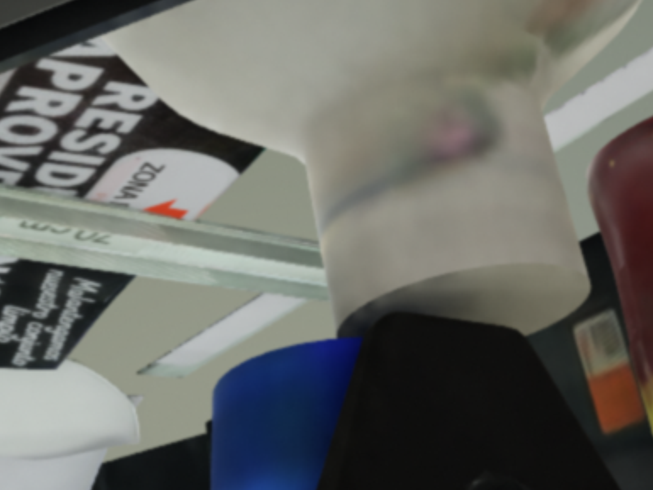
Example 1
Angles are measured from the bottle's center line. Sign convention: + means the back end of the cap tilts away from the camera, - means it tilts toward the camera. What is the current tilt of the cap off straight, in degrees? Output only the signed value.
-6
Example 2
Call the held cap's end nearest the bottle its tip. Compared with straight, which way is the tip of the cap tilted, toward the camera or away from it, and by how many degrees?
Away from the camera, 6°
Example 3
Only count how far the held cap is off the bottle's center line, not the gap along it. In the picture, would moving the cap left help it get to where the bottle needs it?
No
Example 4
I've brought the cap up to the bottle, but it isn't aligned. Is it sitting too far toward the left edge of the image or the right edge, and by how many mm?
The left edge, 11.0 mm
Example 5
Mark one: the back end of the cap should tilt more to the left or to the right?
right
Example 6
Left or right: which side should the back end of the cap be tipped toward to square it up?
Right
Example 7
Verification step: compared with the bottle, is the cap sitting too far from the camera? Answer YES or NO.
YES
